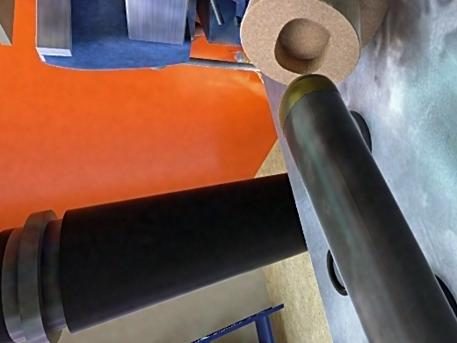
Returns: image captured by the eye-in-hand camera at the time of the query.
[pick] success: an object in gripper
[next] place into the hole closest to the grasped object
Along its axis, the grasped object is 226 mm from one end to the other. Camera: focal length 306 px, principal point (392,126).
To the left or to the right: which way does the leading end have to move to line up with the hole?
Left
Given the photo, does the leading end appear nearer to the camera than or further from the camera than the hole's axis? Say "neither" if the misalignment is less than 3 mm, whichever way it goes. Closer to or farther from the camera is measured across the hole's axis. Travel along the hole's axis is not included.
neither
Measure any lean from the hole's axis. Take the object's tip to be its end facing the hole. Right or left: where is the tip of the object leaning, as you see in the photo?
left
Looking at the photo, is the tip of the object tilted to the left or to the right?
To the left.
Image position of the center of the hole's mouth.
(302,48)
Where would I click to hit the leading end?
(303,97)
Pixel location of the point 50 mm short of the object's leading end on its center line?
(353,204)
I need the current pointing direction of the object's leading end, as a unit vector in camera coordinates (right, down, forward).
[-0.46, -0.75, 0.47]
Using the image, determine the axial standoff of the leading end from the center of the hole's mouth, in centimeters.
2.81 cm
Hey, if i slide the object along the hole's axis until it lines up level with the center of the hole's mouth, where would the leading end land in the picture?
(309,52)
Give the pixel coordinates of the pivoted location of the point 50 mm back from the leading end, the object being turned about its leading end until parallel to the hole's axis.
(287,216)
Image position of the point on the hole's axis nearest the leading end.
(295,93)
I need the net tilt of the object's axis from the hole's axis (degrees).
24 degrees
